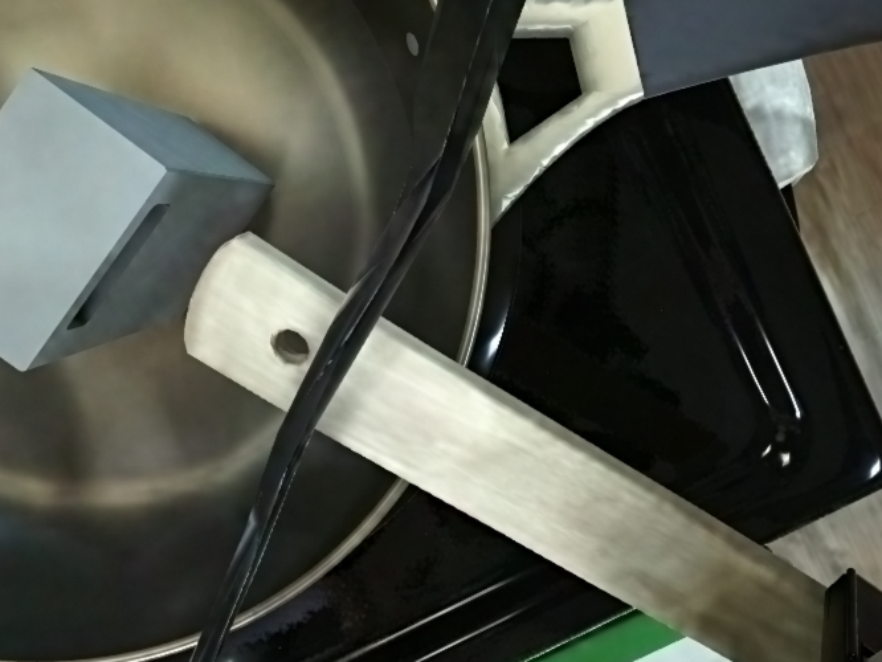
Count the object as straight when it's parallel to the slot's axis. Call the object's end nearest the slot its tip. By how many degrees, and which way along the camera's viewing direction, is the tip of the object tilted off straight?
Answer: 5° away from the camera
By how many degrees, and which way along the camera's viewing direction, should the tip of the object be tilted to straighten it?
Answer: 5° toward the camera
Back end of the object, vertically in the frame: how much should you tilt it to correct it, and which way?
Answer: 5°, down
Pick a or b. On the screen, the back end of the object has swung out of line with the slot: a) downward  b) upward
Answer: b
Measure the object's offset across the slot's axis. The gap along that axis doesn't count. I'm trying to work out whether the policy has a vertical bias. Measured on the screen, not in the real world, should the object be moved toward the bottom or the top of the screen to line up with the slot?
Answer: Bottom
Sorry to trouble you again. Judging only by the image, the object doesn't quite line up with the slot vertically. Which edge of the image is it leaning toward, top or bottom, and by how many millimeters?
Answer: Top, 6.4 mm
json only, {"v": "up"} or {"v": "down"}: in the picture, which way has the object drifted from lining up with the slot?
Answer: {"v": "up"}
